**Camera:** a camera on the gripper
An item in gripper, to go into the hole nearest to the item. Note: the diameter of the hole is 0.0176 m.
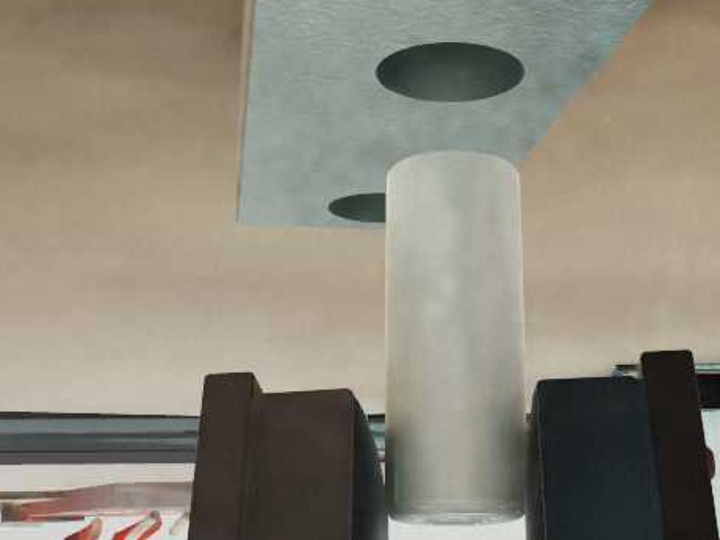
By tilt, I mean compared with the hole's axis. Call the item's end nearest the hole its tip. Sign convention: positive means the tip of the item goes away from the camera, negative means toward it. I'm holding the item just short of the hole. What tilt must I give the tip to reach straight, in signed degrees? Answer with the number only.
-5.1
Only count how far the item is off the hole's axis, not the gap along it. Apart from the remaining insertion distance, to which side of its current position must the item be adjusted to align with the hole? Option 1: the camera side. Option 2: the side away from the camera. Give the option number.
2
